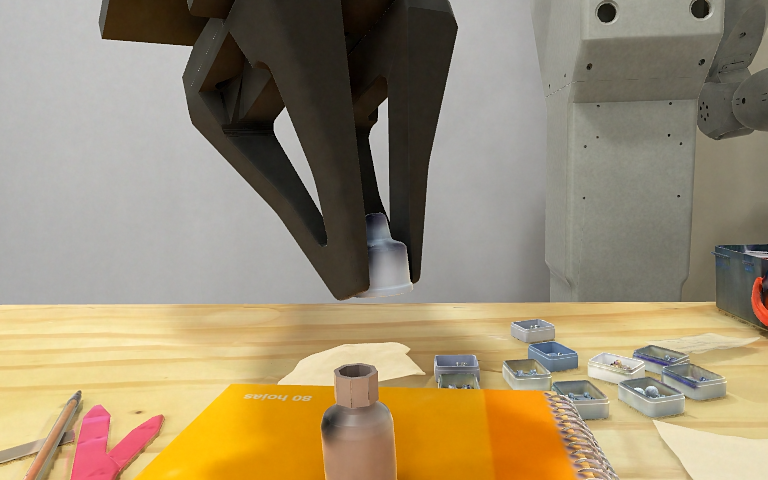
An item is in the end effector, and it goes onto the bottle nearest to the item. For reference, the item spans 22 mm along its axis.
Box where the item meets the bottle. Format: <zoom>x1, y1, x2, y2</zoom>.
<zoom>260, 150, 560, 450</zoom>
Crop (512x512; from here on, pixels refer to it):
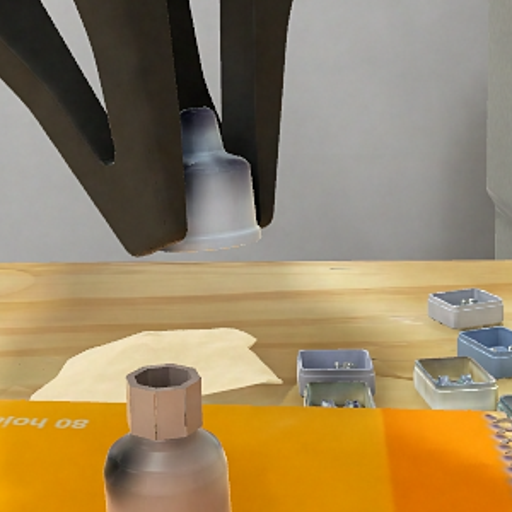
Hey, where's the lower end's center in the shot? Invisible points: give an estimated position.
(209,244)
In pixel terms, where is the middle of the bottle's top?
(163,377)
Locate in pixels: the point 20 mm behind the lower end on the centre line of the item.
(196,121)
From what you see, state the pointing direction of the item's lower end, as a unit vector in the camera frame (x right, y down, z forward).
[0.11, 0.99, 0.03]
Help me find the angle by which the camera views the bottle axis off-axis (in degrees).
69 deg
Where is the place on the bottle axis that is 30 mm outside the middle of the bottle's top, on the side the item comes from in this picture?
(157,200)
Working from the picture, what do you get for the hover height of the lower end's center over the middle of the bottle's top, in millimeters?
23 mm
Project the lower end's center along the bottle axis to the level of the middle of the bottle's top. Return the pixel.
(213,380)
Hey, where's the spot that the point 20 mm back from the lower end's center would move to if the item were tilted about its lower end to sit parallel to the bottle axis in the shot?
(206,121)
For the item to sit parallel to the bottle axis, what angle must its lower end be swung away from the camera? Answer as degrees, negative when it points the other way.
6
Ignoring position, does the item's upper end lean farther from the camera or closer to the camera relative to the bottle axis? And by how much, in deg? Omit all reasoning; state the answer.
Farther, 6 deg
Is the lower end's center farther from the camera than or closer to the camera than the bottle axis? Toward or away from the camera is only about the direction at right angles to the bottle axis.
Closer
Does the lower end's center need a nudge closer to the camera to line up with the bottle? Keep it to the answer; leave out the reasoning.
No
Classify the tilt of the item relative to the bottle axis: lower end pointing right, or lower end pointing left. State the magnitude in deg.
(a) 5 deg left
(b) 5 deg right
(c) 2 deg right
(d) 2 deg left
b
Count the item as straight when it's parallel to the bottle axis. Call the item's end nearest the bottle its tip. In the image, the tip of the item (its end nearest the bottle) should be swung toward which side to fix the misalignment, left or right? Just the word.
left
